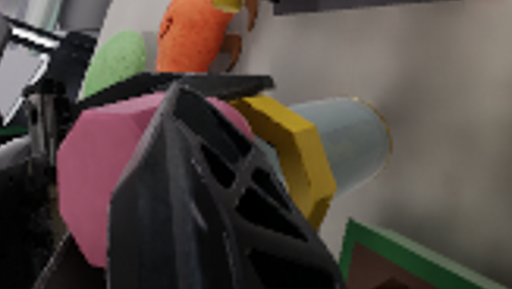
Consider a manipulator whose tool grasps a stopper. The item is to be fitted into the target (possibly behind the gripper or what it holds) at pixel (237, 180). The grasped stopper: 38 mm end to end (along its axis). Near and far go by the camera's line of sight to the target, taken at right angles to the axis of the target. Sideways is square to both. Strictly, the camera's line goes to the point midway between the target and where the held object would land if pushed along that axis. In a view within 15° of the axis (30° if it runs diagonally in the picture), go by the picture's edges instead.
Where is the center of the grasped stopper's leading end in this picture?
(220, 143)
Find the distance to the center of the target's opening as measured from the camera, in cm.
13.4 cm
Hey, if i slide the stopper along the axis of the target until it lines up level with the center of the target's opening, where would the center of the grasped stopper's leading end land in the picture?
(232, 140)
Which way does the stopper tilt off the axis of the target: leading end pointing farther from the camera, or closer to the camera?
Closer
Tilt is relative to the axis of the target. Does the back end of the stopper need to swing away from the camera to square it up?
No
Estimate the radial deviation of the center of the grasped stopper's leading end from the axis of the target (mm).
9.1
